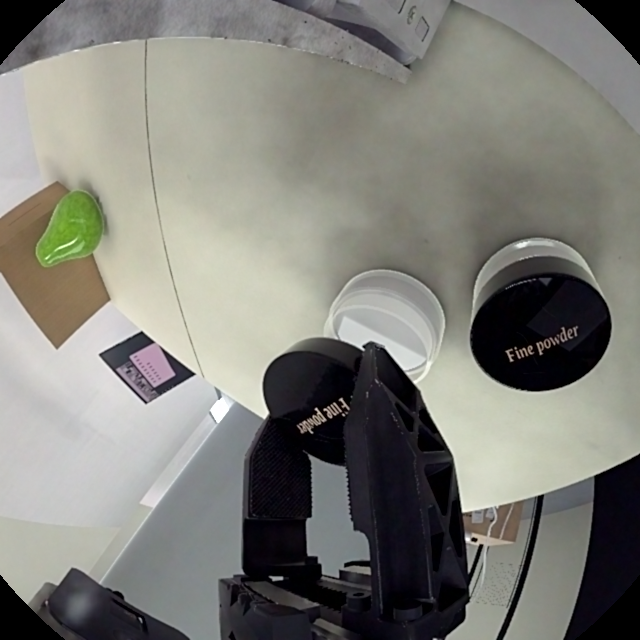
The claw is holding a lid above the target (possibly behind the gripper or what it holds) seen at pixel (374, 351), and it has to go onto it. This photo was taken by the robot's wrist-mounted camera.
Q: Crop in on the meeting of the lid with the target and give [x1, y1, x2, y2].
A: [230, 200, 530, 500]
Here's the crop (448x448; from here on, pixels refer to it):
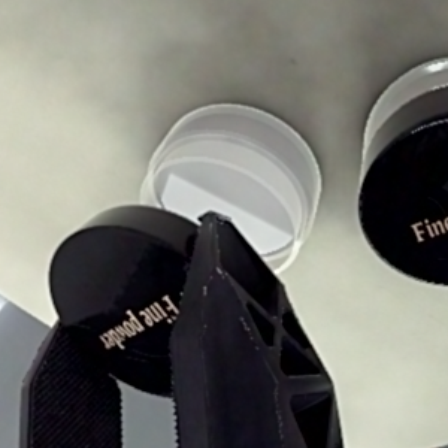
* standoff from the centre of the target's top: 26.3 mm
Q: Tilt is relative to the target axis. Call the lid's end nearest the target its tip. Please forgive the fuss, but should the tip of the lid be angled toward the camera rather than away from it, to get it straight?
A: Yes
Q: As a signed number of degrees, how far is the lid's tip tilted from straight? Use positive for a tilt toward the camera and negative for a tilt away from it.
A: -17°
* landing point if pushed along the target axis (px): (196, 224)
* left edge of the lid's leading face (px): (74, 244)
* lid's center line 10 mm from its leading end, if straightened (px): (139, 329)
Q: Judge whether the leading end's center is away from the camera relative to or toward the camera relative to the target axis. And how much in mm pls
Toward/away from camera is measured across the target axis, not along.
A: 3.5 mm away
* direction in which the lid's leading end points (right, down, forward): [0.48, -0.37, 0.79]
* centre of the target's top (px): (216, 226)
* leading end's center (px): (157, 297)
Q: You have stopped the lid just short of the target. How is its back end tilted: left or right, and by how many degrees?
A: Left, 6°
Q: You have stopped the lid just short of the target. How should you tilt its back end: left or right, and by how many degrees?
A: Right, 6°
